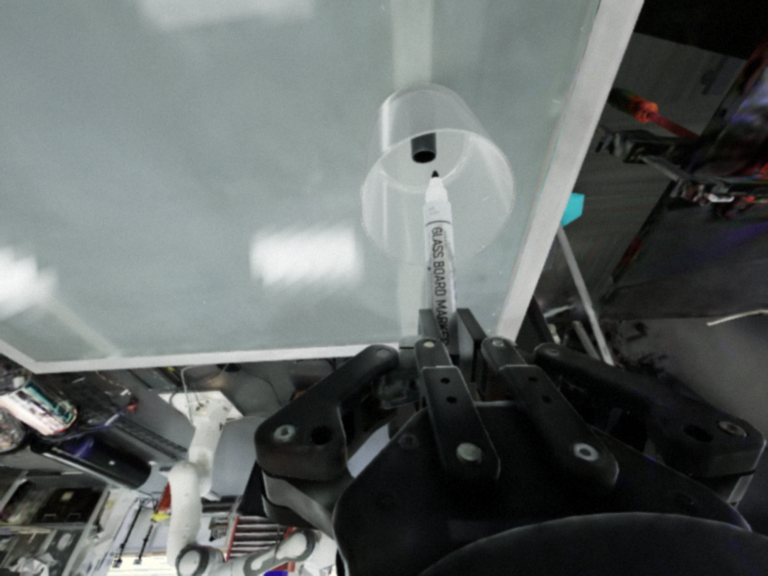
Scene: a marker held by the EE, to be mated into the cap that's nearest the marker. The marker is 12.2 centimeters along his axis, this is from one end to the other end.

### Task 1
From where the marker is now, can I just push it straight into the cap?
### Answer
No. Swing the marker's rear end 7° away from the camera, pivoting on its leading end. Move the marker 6.1 mm left and 2.5 mm away from the camera. Then push it straight in.
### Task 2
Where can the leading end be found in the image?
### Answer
[434, 170]
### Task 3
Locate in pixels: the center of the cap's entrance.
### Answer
[424, 156]
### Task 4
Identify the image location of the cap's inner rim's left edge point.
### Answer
[413, 158]
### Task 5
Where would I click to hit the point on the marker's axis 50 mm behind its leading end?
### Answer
[439, 247]
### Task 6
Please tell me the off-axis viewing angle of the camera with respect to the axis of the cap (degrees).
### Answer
59°
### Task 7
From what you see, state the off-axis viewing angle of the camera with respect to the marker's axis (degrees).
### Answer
55°
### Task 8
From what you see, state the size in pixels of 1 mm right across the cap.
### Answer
1.6
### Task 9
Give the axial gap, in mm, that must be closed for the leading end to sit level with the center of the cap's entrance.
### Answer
11.4 mm
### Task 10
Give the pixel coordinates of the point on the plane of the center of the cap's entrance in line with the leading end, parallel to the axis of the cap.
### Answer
[434, 153]
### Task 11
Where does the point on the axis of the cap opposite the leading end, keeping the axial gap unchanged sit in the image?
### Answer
[424, 173]
